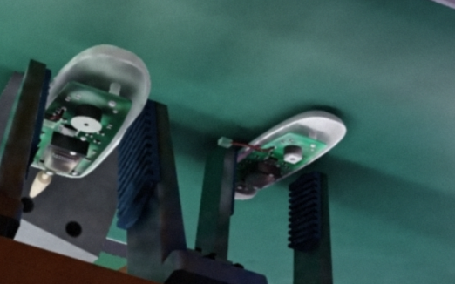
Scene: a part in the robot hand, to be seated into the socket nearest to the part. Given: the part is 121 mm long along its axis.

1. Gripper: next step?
Shift the part 1.0 mm left and 1.7 mm down in the image. Then guide it straight in.
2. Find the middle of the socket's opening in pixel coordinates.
[25, 204]
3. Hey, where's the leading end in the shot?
[32, 195]
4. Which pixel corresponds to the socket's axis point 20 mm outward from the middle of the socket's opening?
[34, 191]
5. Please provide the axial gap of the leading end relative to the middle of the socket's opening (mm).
10.3 mm
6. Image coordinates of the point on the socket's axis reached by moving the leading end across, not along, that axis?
[30, 198]
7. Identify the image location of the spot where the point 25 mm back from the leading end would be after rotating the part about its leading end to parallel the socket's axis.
[44, 176]
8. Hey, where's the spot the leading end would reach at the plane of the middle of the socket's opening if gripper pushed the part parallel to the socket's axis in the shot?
[27, 201]
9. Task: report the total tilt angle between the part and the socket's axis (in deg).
0.3°
